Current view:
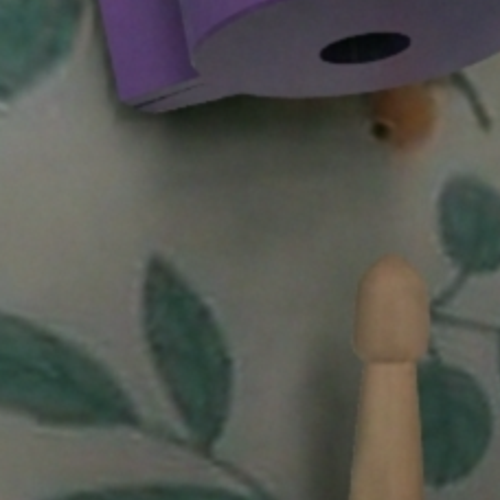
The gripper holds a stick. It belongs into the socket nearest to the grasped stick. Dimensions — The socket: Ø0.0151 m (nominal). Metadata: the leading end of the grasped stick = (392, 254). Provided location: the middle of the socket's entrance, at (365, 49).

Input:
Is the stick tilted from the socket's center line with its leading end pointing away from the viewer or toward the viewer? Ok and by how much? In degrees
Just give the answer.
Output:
0°
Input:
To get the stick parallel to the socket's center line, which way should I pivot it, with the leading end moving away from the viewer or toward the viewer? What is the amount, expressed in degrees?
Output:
0°
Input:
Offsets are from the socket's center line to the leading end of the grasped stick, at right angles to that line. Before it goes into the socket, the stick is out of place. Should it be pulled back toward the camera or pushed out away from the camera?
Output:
Pulled back
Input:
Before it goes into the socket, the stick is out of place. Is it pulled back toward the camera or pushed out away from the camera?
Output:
Pushed out
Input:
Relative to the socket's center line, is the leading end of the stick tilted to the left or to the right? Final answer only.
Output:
right
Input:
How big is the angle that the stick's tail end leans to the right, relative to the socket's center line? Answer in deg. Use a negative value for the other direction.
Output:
-8
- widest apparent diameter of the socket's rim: 93 px
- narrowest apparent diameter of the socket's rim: 29 px
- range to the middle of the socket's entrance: 14.6 cm
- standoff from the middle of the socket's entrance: 32 mm
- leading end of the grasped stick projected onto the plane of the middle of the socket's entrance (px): (365, 58)
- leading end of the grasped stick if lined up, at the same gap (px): (392, 252)
